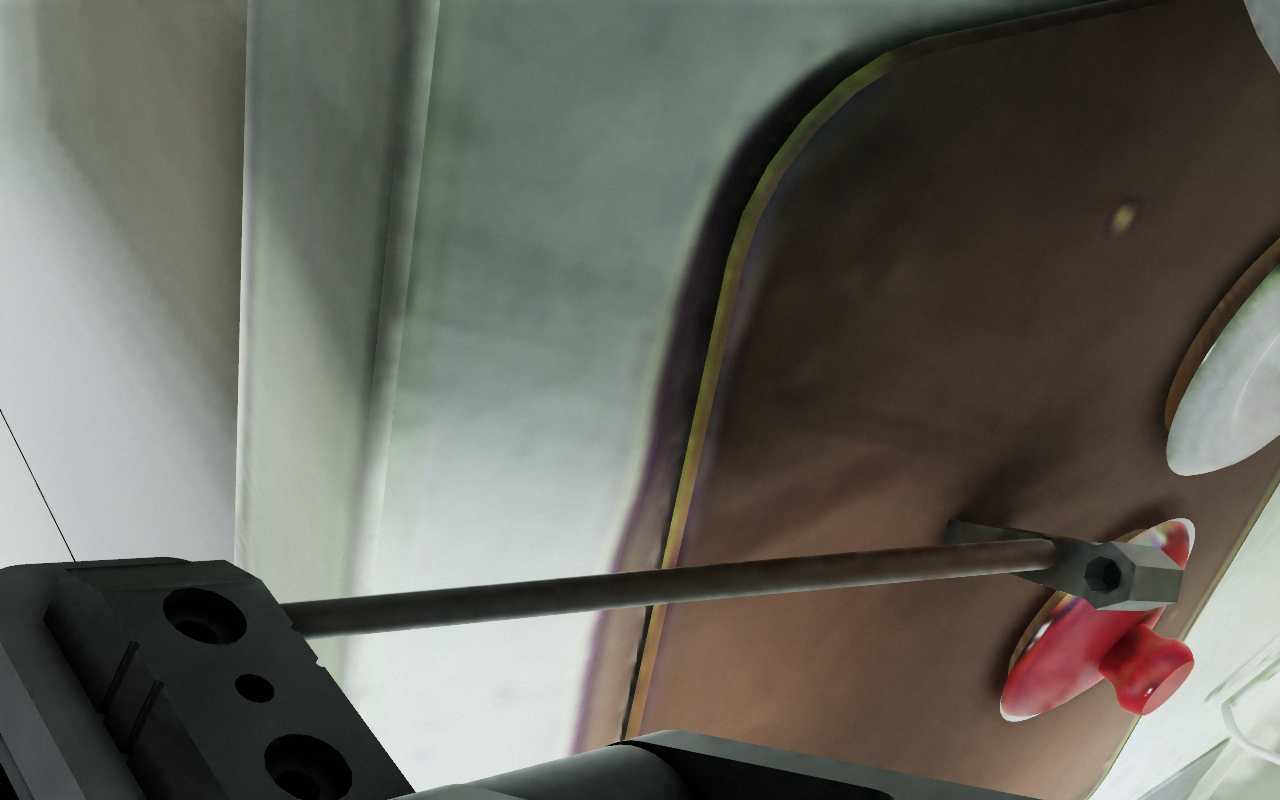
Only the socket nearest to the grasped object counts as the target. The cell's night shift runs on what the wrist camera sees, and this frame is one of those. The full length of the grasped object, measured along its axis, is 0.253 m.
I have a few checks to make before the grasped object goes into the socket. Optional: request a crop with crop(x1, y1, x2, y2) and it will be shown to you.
crop(930, 460, 1150, 680)
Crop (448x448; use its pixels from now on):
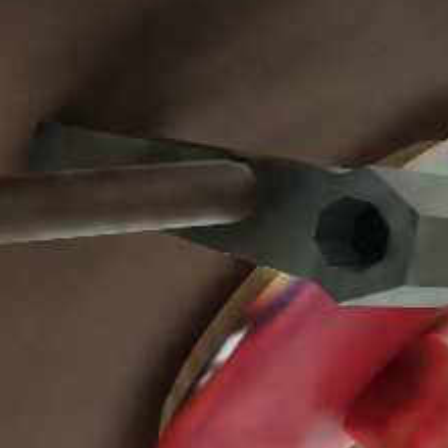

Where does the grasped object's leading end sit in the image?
(238, 189)

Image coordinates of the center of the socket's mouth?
(351, 234)

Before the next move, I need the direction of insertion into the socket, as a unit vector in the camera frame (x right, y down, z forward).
[0.64, 0.13, 0.76]

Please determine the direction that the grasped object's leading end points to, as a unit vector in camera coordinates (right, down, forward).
[0.63, 0.05, 0.78]

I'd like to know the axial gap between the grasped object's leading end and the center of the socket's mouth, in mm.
1

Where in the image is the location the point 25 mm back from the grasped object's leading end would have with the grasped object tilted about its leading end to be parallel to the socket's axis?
(135, 179)

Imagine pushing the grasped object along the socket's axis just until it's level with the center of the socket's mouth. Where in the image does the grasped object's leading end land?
(242, 190)

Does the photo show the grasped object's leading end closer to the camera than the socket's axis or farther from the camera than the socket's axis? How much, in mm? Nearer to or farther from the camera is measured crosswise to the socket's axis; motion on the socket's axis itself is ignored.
12 mm farther

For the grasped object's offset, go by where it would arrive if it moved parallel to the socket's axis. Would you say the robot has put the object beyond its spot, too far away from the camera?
Yes

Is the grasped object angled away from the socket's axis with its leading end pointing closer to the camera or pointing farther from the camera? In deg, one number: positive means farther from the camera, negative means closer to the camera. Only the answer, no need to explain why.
1
